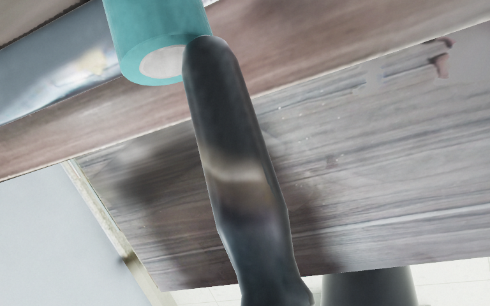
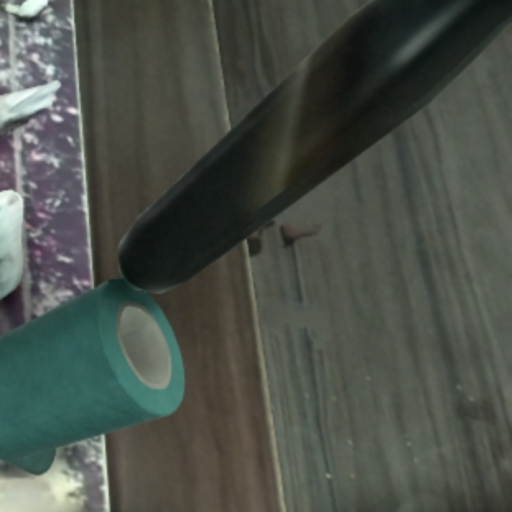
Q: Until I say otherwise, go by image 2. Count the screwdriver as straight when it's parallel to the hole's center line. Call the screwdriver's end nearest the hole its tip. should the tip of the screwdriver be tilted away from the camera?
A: no

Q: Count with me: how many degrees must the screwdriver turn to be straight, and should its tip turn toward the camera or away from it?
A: 11 degrees, toward the camera.

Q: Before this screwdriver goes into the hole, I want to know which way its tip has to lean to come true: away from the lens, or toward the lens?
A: Toward the lens

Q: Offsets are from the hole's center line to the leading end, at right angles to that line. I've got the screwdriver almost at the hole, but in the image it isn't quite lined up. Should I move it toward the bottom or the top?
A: bottom

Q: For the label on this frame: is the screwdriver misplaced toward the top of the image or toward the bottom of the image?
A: Top

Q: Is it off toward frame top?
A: Yes

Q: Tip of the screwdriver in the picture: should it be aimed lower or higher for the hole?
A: higher

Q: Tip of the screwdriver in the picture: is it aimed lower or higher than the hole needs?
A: lower
